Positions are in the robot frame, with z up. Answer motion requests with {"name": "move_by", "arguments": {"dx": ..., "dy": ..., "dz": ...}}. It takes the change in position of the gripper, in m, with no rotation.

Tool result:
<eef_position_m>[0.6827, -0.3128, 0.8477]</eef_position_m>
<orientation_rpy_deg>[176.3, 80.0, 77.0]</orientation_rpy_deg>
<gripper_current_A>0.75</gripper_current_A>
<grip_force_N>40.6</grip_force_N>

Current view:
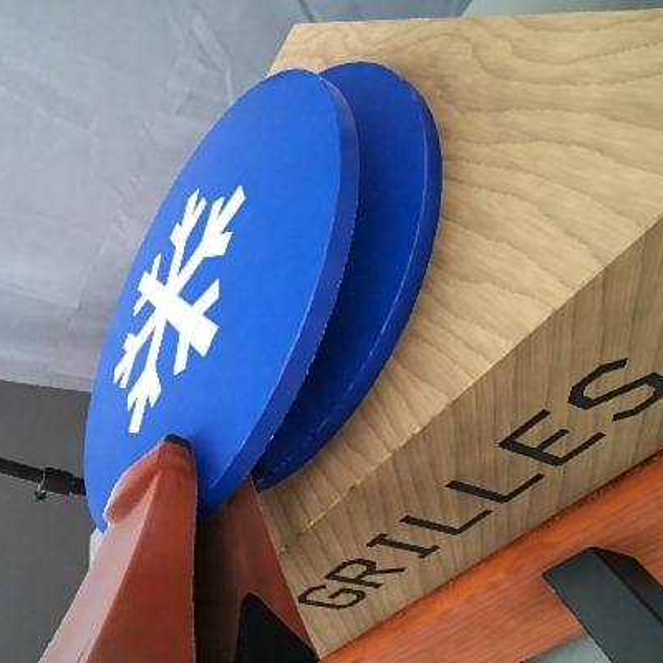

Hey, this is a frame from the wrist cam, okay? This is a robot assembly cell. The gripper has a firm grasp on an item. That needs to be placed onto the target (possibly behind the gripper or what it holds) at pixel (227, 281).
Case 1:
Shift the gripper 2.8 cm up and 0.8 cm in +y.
{"name": "move_by", "arguments": {"dx": 0.0000, "dy": 0.0080, "dz": 0.0280}}
